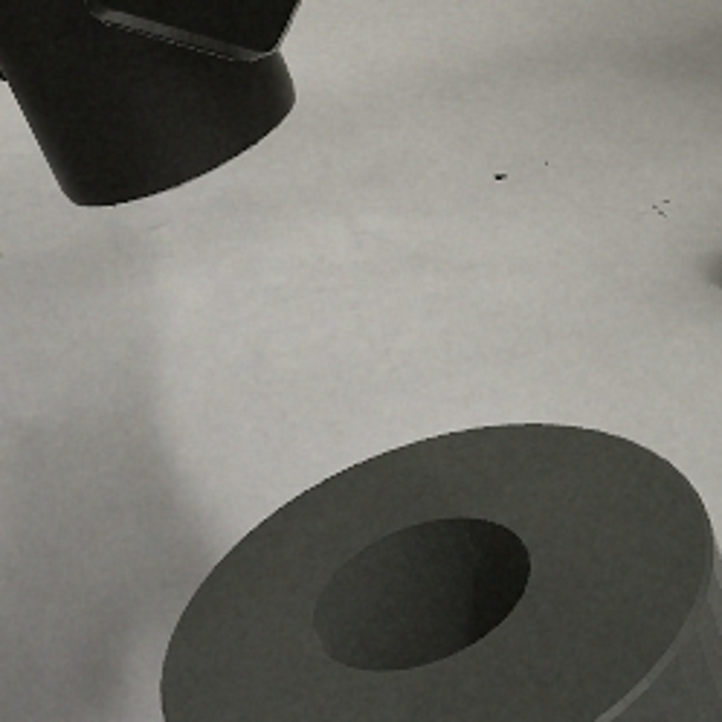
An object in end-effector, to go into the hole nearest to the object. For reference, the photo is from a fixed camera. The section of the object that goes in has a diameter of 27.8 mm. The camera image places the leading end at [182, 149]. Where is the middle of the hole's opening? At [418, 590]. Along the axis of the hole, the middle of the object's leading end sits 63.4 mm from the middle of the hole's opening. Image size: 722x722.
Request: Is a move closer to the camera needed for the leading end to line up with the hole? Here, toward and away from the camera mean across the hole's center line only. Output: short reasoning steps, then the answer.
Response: Leading end at [182, 149], hole at [418, 590]
Gap along the axis ≈ 63.4 mm
Pushed straight in, it lands at [386, 588]
Its miss has a component of 14.6 px farther from the camera
Scale that way ≈ 4.66 px/mm
Offset = 14.6 / 4.66 = 3.1 mm
So: Yes
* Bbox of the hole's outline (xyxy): [312, 517, 530, 670]
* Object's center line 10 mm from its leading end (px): [145, 66]
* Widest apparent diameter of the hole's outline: 229 px
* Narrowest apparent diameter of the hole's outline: 135 px
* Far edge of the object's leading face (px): [170, 118]
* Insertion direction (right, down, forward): [0.40, 0.82, 0.40]
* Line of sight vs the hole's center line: 55°
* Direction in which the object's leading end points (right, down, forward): [0.40, 0.82, 0.41]
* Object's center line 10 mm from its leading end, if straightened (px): [144, 66]
